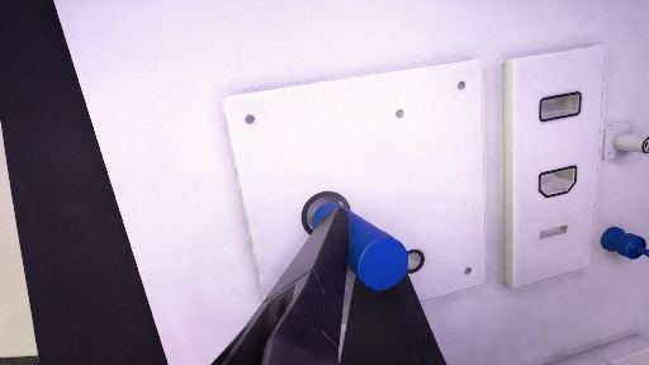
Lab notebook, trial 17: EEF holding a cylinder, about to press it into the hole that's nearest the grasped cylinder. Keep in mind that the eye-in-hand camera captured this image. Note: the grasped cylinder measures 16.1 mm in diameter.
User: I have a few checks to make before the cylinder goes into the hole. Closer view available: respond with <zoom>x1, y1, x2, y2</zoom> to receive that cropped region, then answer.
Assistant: <zoom>260, 160, 420, 320</zoom>
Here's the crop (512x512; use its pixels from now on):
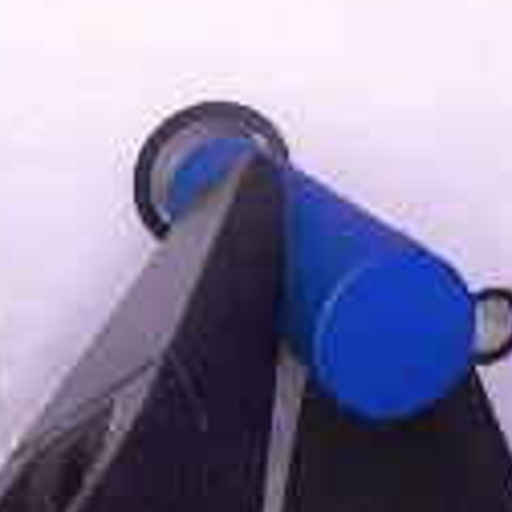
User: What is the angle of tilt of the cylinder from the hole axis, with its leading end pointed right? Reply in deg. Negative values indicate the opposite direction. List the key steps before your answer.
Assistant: Leading end at (225, 196)
30 mm back along its center line: (316, 270)
If it were straight, that would be at (296, 293)
The difference has a component of 20.4 px right
At about 9.14 px/mm, that's 20.4 / 9.14 = 2.2 mm
Its tail end leans asin(2.2 / 30) = 4° that way, so its leading end points left
Answer: -4
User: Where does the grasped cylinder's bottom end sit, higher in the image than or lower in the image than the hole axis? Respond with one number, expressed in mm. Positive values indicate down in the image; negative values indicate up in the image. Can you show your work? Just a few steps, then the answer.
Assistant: Leading end at (225, 196), hole at (213, 180)
Gap along the axis ≈ 6.0 mm
Pushed straight in, it lands at (214, 181)
Its miss has a component of 1.1 px down in the image
Scale that way ≈ 7.08 px/mm
Offset = 1.1 / 7.08 = 0.2 mm
Answer: 0.2
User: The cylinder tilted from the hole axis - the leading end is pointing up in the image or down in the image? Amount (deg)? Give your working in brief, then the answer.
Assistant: Leading end at (225, 196)
30 mm back along its center line: (316, 270)
If it were straight, that would be at (296, 293)
The difference has a component of 20.9 px up in the image
At about 8.82 px/mm, that's 20.9 / 8.82 = 2.4 mm
Its tail end leans asin(2.4 / 30) = 5° that way, so its leading end points down in the image
Answer: 5° down
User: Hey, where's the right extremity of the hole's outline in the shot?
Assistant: (275, 175)
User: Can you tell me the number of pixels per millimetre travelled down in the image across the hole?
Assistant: 7.1
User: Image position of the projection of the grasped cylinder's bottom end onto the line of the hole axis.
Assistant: (224, 195)
